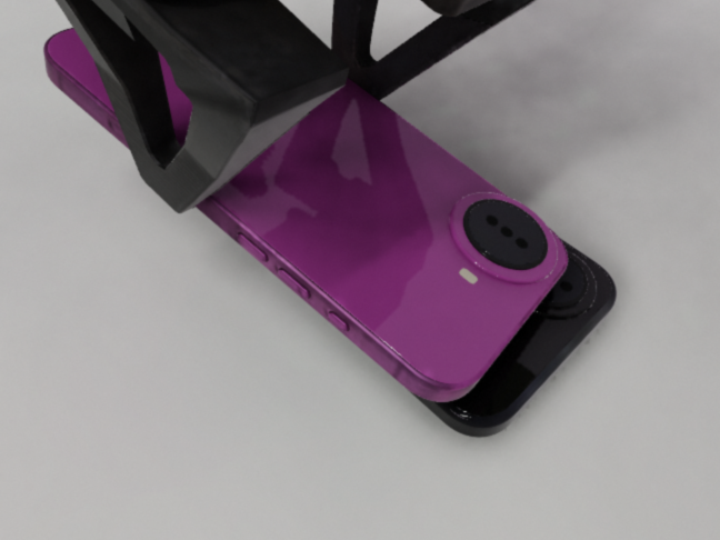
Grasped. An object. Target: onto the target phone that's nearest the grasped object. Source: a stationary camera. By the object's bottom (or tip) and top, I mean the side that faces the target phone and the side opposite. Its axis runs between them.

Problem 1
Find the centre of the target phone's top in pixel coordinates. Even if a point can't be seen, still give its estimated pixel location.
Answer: [380, 211]
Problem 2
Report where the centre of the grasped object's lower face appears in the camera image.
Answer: [312, 170]
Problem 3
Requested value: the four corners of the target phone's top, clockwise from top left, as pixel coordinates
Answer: [153, 147], [316, 71], [633, 283], [486, 443]
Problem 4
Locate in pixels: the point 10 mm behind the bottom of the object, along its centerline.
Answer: [319, 144]
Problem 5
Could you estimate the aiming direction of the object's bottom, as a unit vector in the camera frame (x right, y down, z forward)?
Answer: [-0.33, 0.64, 0.70]
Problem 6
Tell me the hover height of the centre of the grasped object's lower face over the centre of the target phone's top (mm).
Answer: 22.1 mm
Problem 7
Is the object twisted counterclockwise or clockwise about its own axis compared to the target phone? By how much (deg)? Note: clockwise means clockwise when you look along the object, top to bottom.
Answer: Counterclockwise, 7.0 degrees
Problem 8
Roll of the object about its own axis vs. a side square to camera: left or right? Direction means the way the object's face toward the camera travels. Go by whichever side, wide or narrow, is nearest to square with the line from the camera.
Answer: Left
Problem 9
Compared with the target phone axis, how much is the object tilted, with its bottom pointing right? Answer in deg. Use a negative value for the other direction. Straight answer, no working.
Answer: -13.8
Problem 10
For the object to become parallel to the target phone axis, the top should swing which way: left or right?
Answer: Left
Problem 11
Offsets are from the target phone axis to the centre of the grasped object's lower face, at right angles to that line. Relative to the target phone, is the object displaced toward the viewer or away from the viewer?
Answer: Toward the viewer
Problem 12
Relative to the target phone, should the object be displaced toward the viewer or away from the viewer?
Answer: Away from the viewer
